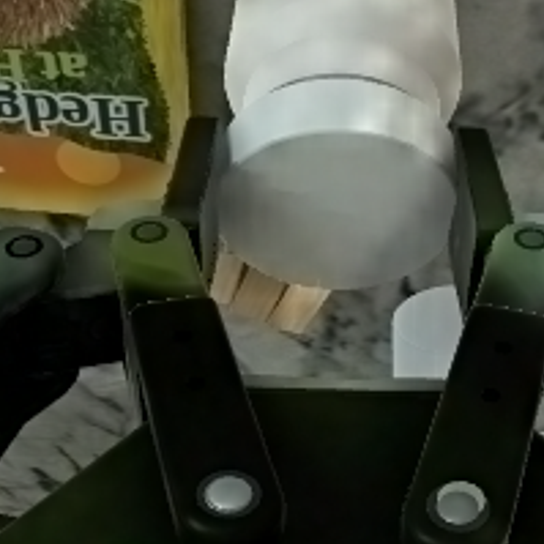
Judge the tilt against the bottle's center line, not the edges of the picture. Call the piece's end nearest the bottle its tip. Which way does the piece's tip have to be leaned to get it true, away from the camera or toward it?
Away
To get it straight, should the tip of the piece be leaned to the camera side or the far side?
Lean it 2° to the far side.
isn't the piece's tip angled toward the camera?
yes
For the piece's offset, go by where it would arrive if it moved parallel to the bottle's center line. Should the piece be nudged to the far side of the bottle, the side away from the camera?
Yes
